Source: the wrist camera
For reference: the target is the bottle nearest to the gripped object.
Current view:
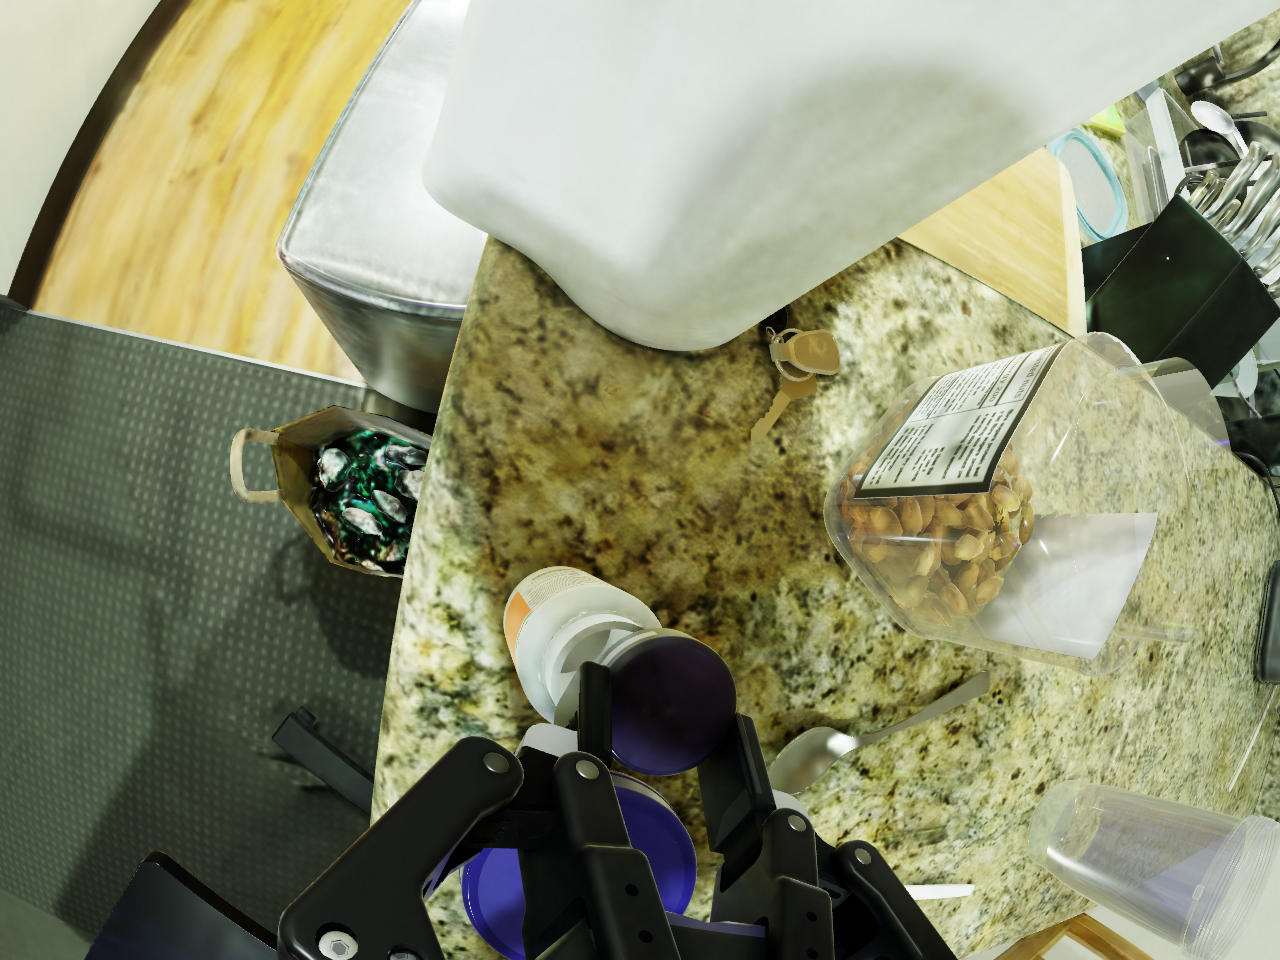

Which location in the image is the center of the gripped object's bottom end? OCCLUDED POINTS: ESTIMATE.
(654,695)
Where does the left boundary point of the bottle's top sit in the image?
(550,684)
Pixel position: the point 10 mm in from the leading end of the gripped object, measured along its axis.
(664,705)
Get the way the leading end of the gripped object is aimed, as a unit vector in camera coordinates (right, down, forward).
[-0.25, 0.05, 0.97]
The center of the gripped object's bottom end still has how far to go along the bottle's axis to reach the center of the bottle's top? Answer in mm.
5.7 mm
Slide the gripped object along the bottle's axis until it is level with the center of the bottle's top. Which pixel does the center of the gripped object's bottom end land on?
(648,689)
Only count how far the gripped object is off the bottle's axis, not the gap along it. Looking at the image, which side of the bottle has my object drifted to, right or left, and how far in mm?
Right, 10.9 mm
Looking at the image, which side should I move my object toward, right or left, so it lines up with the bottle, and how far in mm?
Left, 10.9 mm
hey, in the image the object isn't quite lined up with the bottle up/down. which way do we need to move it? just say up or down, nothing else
up
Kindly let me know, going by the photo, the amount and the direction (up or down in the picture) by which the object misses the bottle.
Down, 3.4 mm
